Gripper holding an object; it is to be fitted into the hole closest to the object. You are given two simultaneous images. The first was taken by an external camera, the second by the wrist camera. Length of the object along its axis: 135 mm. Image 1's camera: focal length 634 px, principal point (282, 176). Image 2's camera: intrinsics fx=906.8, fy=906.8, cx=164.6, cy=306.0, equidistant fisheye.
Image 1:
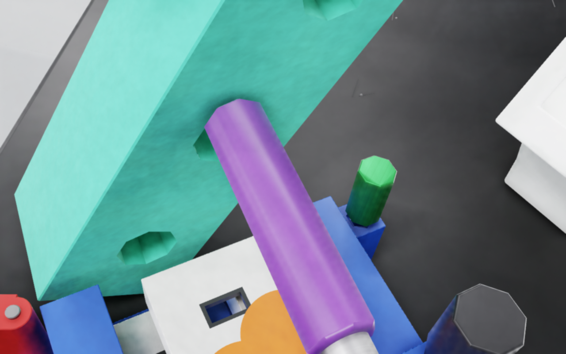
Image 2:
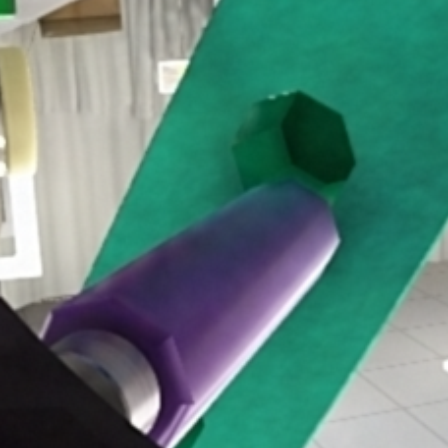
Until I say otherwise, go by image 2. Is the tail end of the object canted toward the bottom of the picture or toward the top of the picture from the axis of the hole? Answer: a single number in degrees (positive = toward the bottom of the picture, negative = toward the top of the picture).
0

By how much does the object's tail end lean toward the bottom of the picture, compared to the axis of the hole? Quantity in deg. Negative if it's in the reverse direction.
0

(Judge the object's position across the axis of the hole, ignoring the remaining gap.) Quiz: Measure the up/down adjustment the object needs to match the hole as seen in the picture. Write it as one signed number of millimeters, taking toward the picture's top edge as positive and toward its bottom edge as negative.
+13.3 mm

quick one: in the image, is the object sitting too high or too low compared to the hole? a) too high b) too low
b

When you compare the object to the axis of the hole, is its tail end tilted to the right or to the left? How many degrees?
0 deg

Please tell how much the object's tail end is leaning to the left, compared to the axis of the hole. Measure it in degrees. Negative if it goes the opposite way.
0

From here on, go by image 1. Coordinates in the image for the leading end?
(232, 118)

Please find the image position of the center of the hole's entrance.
(227, 139)

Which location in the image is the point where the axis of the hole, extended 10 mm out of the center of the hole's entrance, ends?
(238, 163)

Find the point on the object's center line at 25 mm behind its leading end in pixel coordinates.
(264, 182)

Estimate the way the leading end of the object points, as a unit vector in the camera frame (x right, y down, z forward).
[-0.39, -0.77, 0.51]

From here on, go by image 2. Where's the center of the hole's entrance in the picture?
(292, 154)

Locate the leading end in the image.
(288, 230)

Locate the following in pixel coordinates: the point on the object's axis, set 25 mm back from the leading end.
(246, 265)

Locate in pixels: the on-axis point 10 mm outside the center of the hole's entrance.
(278, 161)

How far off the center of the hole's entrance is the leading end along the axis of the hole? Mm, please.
2.8 mm

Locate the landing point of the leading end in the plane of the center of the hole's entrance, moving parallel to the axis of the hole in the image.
(291, 227)

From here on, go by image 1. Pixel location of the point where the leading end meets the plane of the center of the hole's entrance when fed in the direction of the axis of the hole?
(229, 111)

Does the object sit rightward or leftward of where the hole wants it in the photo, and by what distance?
Rightward, 4.4 mm

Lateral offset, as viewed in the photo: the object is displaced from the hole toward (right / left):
Right
